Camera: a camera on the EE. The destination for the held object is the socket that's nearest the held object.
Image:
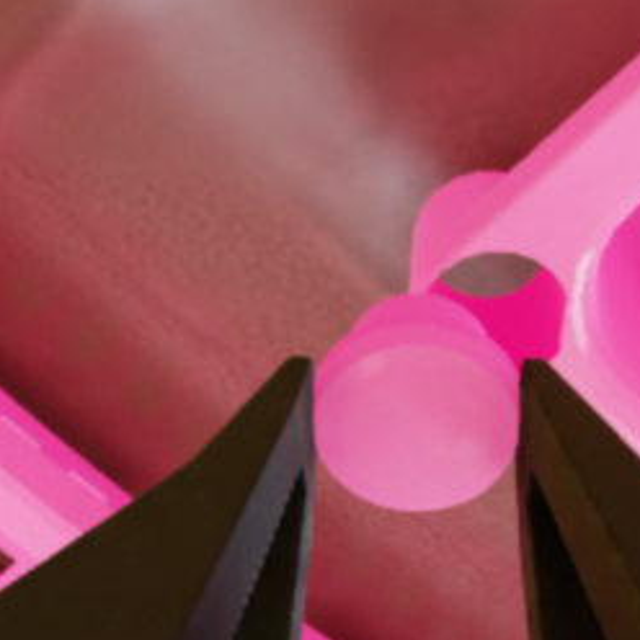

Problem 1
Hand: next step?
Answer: Shift the held object 12.2 mm right and 2.3 mm towards the camera. Then slide it straight in.

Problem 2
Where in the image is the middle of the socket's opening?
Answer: x=495, y=320

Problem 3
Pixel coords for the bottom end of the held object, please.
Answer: x=418, y=358

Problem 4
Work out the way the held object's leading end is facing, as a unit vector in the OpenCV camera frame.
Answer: [0.02, -0.36, 0.93]

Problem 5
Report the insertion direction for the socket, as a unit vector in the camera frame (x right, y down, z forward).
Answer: [0.03, -0.37, 0.93]

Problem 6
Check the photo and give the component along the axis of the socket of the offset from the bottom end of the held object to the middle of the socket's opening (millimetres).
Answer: 6.9

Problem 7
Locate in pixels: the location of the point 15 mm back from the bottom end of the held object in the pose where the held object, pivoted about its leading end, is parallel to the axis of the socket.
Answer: x=415, y=414

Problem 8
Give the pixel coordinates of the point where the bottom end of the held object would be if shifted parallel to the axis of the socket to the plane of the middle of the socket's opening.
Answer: x=419, y=335
